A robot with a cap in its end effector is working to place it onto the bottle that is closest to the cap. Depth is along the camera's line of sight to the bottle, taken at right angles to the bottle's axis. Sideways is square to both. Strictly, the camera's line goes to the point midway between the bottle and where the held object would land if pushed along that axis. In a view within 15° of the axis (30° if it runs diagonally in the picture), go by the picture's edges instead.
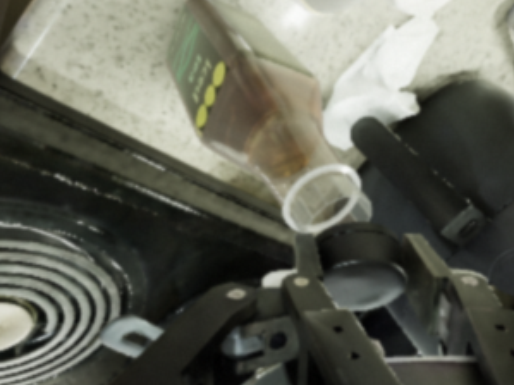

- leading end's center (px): [353, 249]
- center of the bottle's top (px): [339, 224]
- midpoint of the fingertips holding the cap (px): [355, 255]
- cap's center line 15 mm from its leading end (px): [358, 281]
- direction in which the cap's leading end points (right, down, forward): [-0.05, -0.70, 0.71]
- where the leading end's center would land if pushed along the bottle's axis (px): [338, 228]

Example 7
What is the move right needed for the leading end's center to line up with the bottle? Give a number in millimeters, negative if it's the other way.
1.4

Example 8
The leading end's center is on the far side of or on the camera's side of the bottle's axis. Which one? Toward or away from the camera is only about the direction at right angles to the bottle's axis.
far side

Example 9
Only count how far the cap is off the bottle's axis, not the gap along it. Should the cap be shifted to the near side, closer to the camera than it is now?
Yes

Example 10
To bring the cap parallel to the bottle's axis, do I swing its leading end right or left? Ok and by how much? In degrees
left, 21°

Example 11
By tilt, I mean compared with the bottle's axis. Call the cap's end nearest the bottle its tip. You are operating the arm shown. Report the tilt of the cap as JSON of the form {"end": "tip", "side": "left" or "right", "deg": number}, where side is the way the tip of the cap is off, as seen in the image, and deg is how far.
{"end": "tip", "side": "right", "deg": 21}
